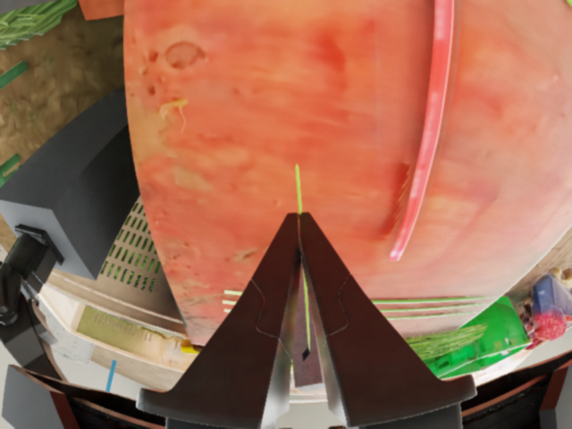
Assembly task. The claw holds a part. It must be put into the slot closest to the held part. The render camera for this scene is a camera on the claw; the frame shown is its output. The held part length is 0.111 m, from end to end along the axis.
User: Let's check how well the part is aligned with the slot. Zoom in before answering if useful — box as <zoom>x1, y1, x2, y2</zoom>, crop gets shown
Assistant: <zoom>250, 290, 350, 390</zoom>
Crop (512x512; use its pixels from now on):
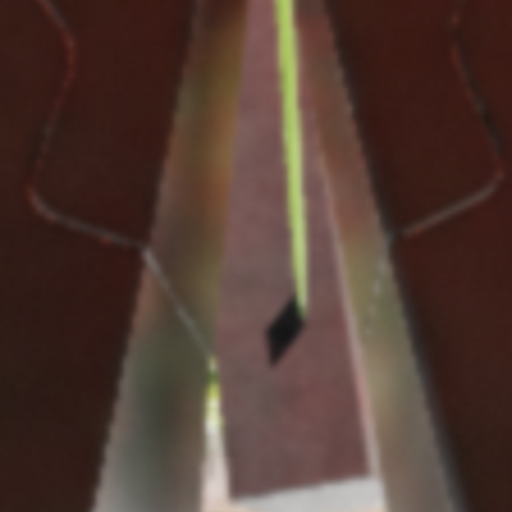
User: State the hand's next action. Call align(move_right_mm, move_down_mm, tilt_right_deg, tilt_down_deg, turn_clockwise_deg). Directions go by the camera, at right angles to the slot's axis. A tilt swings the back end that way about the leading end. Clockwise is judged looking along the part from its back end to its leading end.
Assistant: align(-2.9, 0.5, -15, 16, 0)
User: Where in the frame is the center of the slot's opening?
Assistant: (285,329)
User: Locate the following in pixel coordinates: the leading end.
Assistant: (302,317)
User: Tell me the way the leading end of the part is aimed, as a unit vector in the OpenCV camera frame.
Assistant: [0.09, 0.88, 0.46]
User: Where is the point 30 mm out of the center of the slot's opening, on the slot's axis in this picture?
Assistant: (197,257)
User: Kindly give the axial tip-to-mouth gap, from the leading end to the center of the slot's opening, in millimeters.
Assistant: 2.7
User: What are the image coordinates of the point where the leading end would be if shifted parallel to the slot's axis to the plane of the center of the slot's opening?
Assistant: (308,322)
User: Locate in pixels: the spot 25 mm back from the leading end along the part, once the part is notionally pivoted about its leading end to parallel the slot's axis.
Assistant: (233,256)
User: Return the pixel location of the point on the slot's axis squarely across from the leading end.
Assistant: (278,323)
